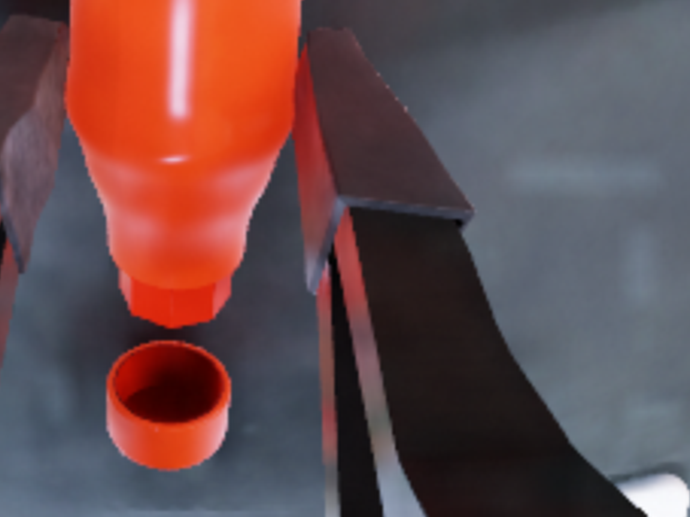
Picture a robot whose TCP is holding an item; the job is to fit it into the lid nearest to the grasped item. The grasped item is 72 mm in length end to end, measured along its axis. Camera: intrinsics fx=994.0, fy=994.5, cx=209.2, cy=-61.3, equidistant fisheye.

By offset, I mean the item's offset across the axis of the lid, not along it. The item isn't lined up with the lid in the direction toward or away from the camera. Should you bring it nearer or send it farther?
Farther
